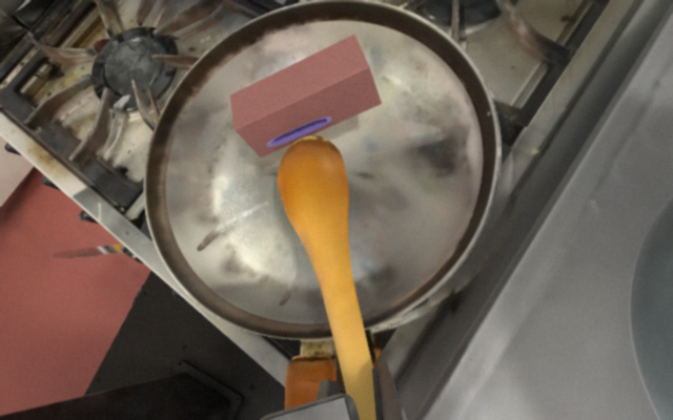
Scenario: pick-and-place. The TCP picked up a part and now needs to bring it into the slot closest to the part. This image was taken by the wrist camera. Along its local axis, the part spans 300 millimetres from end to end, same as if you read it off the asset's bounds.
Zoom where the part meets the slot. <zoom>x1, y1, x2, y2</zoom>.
<zoom>200, 80, 480, 360</zoom>
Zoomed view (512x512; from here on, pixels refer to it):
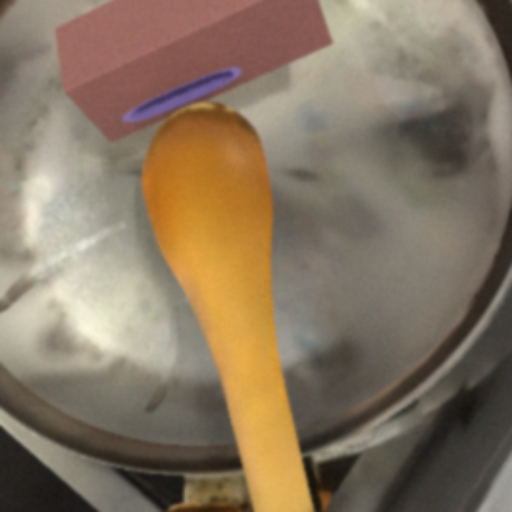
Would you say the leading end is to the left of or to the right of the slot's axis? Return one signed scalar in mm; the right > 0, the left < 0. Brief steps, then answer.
Leading end at x=187, y=109, slot at x=181, y=95
Gap along the axis ≈ 4.0 mm
Pushed straight in, it lands at x=185, y=101
Its miss has a component of 2.0 px to the right
Scale that way ≈ 2.67 px/mm
Offset = 2.0 / 2.67 = 0.7 mm
Answer: 0.7
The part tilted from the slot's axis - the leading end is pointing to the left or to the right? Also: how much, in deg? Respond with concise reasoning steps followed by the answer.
Leading end at x=187, y=109
50 mm back along its center line: x=212, y=213
If it were straight, that would be at x=214, y=216
The difference has a component of 2.0 px to the left
At about 2.99 px/mm, that's 2.0 / 2.99 = 0.7 mm
Its tail end leans asin(0.7 / 50) = 1° that way, so its leading end points to the right
Answer: 1° right
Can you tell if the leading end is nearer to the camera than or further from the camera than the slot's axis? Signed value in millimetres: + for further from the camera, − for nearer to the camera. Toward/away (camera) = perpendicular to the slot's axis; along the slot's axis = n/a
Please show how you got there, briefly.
Leading end at x=187, y=109, slot at x=181, y=95
Gap along the axis ≈ 4.0 mm
Pushed straight in, it lands at x=185, y=101
Its miss has a component of 6.5 px further from the camera
Scale that way ≈ 1.89 px/mm
Offset = 6.5 / 1.89 = 3.4 mm
Answer: 3.4
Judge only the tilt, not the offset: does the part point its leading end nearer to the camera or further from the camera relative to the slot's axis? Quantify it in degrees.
2° further
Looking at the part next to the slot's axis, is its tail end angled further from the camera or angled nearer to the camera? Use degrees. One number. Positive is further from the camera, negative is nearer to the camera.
-2
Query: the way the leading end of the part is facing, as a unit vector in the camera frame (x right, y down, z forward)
[-0.22, -0.81, 0.55]
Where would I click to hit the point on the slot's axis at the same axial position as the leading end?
x=183, y=103
